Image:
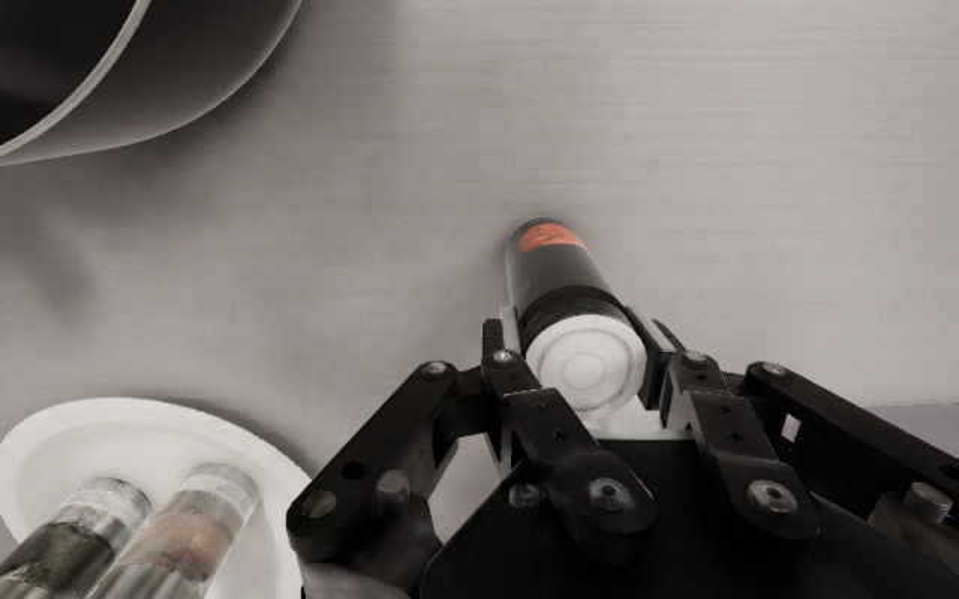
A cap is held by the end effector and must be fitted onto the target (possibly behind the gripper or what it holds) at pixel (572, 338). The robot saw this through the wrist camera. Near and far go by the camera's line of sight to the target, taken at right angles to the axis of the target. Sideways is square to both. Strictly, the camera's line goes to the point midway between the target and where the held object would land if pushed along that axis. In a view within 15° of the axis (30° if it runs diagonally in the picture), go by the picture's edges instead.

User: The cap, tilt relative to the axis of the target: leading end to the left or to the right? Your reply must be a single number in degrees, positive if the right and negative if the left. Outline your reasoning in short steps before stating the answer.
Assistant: Leading end at (575, 350)
10 mm back along its center line: (582, 366)
If it were straight, that would be at (581, 366)
The difference has a component of 0.5 px to the right
At about 3.14 px/mm, that's 0.5 / 3.14 = 0.2 mm
Its back end leans asin(0.2 / 10) = 1° that way, so its leading end points to the left
So: -1

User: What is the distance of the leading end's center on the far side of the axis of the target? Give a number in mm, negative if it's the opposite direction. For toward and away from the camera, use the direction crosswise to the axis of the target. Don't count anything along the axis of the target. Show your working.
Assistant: Leading end at (575, 350), target at (572, 338)
Gap along the axis ≈ 2.5 mm
Pushed straight on, it lands at (574, 346)
Its miss has a component of 8.7 px further from the camera
Scale that way ≈ 2.46 px/mm
Offset = 8.7 / 2.46 = 3.5 mm
So: 3.5

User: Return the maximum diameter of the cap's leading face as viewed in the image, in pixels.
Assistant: 118

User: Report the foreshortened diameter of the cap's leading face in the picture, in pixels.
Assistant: 98

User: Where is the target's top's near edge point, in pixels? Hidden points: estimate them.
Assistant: (555, 288)

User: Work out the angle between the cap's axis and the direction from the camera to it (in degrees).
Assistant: 34

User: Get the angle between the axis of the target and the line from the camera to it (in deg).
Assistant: 32

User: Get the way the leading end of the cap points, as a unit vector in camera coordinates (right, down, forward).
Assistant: [0.00, -0.43, 0.91]
